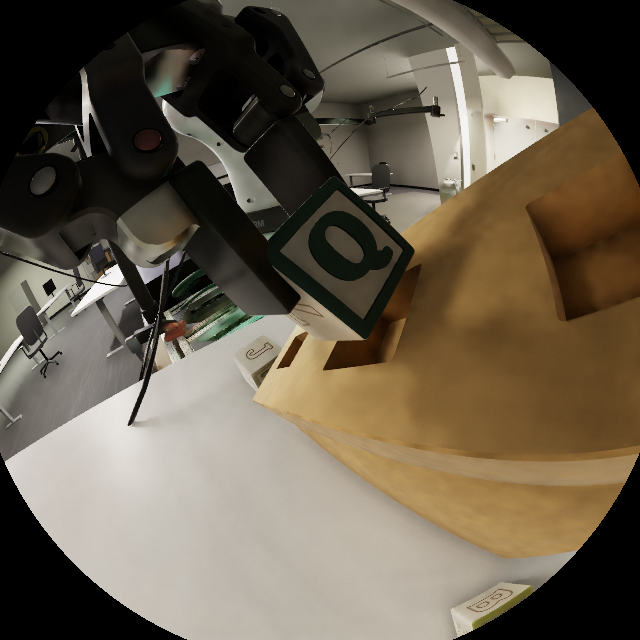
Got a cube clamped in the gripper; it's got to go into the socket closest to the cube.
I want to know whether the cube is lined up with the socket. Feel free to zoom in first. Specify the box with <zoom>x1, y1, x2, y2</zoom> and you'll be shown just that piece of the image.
<zoom>240, 150, 470, 380</zoom>
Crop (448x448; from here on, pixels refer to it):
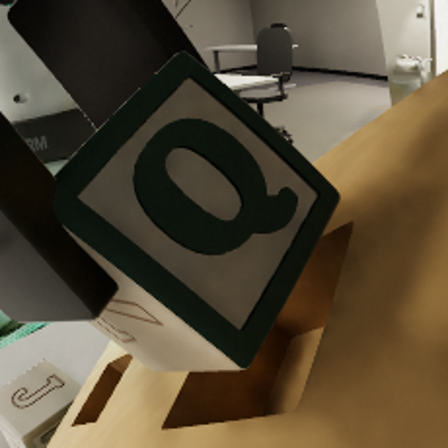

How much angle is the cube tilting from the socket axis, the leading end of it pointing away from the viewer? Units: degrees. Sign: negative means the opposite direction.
-0.6

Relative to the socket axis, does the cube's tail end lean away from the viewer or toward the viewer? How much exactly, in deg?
Away, 0.6°

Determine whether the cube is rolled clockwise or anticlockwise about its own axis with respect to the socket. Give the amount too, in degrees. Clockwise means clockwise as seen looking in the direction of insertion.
Clockwise, 11.1°

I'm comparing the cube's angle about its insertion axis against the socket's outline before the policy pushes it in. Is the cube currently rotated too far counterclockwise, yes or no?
No.

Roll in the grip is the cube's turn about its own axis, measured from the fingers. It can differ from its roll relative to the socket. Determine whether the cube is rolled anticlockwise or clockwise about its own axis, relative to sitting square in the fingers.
Clockwise

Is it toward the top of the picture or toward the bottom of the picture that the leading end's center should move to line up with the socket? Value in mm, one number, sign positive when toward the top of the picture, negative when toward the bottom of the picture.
-3

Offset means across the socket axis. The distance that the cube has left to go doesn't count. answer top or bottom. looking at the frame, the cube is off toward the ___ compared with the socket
top

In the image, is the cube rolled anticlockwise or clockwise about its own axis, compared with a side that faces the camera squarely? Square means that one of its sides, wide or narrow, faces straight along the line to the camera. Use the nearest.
Anticlockwise

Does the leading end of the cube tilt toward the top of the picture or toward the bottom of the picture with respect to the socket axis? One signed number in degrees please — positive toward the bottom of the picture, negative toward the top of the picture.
1.3
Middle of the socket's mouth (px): (254, 330)
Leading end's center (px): (243, 292)
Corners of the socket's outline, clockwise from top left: (231, 286), (355, 217), (295, 411), (159, 430)
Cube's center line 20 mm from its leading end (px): (141, 206)
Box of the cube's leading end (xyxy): [154, 194, 346, 375]
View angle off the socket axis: 66.4°
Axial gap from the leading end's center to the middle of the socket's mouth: 5 mm
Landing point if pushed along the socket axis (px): (268, 313)
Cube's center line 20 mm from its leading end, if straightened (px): (139, 208)
